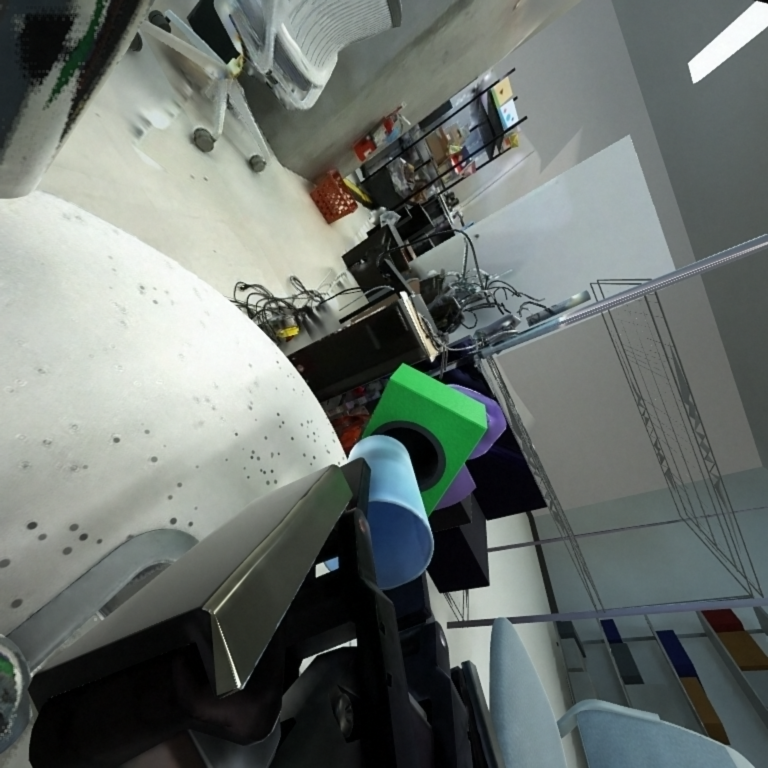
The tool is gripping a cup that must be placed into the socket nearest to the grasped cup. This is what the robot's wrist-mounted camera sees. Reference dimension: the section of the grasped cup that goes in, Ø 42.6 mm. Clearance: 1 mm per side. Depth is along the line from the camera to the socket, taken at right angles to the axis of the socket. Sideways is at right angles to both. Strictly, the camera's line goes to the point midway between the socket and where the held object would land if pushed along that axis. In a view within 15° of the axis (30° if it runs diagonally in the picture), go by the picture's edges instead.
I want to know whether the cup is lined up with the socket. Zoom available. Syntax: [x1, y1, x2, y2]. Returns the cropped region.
[240, 360, 470, 590]
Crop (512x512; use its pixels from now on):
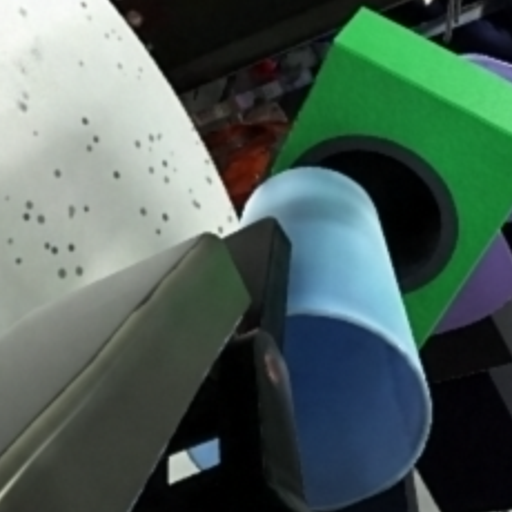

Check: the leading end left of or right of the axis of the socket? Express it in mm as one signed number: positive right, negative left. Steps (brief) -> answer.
Leading end at [310, 226], socket at [365, 218]
Gap along the axis ≈ 15.0 mm
Pushed straight in, it lands at [324, 200]
Its miss has a component of 45.5 px left
Scale that way ≈ 3.39 px/mm
Offset = 45.5 / 3.39 = 13.4 mm
So: -13.4

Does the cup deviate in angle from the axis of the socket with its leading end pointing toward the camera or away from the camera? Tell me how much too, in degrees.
5° away

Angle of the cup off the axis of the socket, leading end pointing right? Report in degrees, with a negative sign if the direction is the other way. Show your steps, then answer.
Leading end at [310, 226]
50 mm back along its center line: [305, 356]
If it were straight, that would be at [245, 351]
The difference has a component of 56.4 px right
At about 4.77 px/mm, that's 56.4 / 4.77 = 11.8 mm
Its rear end leans asin(11.8 / 50) = 14° that way, so its leading end points left
So: -14
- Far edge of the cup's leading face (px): [287, 281]
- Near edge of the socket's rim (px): [394, 158]
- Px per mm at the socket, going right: 3.4
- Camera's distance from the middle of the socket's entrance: 21.1 cm
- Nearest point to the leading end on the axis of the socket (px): [354, 246]
